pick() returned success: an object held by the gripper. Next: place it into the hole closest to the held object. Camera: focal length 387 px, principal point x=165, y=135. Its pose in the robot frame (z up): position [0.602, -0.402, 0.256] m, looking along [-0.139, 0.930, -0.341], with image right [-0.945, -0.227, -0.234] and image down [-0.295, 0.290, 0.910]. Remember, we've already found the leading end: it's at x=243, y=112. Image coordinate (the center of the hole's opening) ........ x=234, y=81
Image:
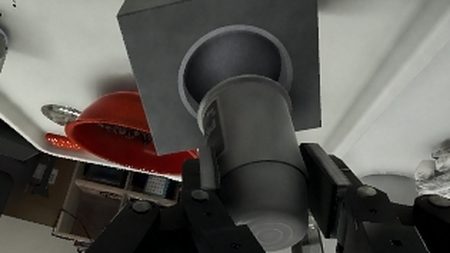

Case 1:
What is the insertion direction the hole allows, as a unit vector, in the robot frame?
[0.00, 0.63, -0.78]

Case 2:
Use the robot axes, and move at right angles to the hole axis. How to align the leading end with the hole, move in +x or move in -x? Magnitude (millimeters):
+x, 9.6 mm

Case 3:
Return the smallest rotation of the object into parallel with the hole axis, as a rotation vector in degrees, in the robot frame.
[9, 4, 3]

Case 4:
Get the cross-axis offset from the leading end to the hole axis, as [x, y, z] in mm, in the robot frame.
[9.6, -9.4, -7.6]

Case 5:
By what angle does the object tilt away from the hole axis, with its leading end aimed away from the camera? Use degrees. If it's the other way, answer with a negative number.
-10

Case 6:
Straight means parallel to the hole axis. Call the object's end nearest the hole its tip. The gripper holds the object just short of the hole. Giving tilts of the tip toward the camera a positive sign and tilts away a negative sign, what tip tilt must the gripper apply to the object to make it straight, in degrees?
-10°

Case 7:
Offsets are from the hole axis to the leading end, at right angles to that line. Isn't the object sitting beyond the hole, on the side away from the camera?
Yes
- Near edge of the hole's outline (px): x=221, y=33
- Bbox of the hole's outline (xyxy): [183, 30, 287, 126]
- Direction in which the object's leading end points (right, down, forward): [0.01, -0.67, 0.74]
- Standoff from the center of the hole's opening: 5.1 mm
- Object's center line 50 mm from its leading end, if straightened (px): x=260, y=173
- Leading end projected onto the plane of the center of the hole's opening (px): x=242, y=108
